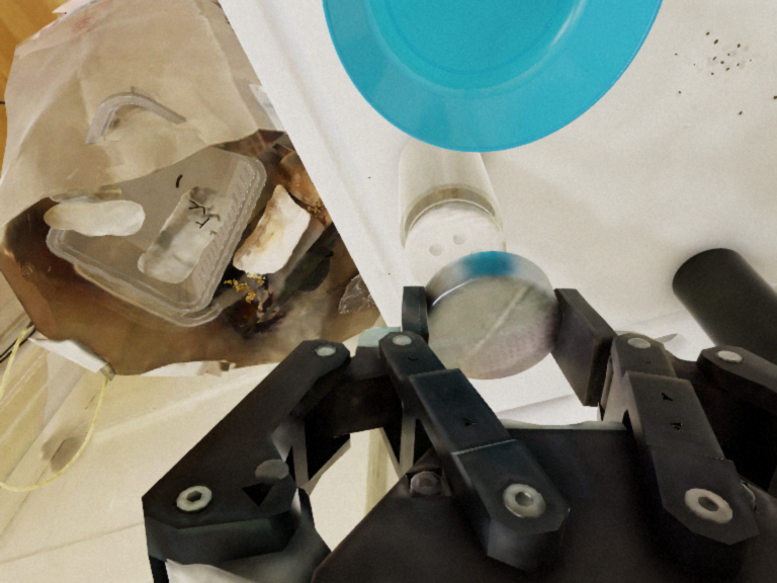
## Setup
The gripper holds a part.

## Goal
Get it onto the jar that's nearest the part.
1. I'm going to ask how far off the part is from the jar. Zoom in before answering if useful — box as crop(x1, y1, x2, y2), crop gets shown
crop(350, 150, 570, 370)
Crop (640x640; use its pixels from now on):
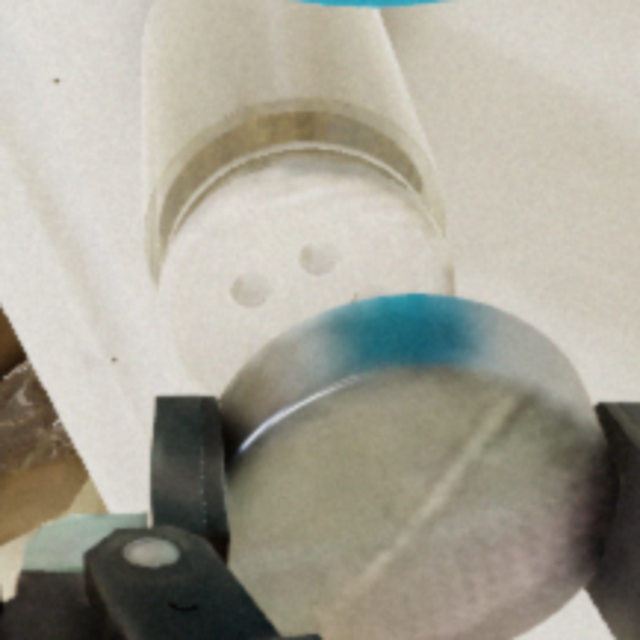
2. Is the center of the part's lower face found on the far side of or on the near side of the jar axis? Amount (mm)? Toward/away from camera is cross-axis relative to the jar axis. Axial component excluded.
far side, 4.3 mm
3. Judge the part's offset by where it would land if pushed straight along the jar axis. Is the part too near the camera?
No
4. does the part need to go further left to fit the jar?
yes
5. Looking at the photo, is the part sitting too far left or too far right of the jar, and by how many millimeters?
Too far right, 7.0 mm
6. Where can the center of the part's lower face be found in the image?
(394, 451)
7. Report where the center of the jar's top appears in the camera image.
(307, 312)
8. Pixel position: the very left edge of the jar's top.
(162, 343)
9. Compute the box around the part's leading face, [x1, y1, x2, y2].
[203, 290, 590, 587]
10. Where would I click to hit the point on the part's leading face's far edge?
(419, 584)
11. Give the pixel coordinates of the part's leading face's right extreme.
(590, 414)
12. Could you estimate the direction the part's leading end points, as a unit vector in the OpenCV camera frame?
[0.02, -0.61, 0.79]
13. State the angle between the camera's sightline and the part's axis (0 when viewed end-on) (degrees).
40°
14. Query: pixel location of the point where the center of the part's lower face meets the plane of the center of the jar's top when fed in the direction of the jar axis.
(366, 328)
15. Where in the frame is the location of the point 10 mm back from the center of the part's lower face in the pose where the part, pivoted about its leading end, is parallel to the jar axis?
(407, 506)
